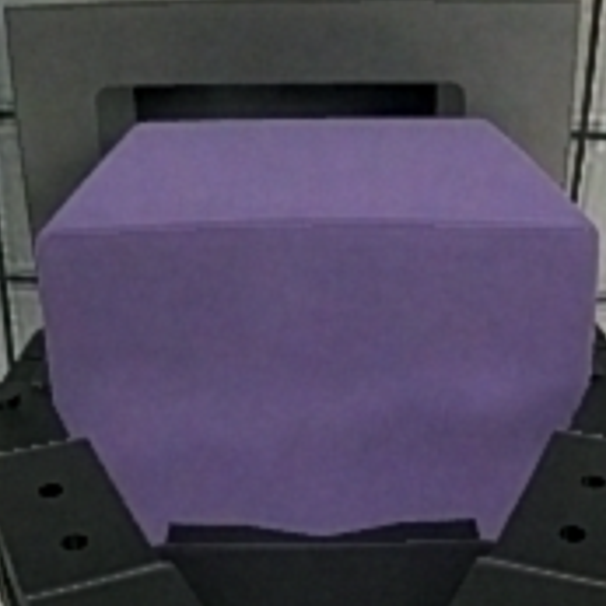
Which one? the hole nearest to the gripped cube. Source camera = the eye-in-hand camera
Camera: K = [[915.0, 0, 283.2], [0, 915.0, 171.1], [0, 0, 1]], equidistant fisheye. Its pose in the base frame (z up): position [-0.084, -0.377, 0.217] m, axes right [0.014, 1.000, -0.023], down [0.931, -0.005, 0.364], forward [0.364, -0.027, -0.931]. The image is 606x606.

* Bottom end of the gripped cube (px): (316, 287)
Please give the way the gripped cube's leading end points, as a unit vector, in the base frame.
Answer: [0.12, 0.00, -0.99]
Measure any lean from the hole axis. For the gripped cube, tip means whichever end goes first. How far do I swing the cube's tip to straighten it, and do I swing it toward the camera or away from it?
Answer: 7.2°, toward the camera
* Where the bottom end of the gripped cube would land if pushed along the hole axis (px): (316, 275)
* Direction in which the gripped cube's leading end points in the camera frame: [0.02, -0.24, 0.97]
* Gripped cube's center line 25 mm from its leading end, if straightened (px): (317, 355)
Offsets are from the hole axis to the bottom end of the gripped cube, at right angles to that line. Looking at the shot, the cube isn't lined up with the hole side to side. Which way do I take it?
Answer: Left
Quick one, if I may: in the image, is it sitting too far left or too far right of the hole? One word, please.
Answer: right
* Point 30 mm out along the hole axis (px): (278, 327)
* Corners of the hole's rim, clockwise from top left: (93, 86), (467, 81), (447, 390), (126, 391)
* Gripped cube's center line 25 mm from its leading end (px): (317, 339)
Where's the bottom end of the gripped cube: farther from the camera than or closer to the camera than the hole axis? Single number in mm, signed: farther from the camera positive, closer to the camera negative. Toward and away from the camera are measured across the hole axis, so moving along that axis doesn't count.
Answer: 5.5
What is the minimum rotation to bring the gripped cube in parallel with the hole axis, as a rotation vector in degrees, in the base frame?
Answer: [0, 7, 0]
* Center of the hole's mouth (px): (283, 250)
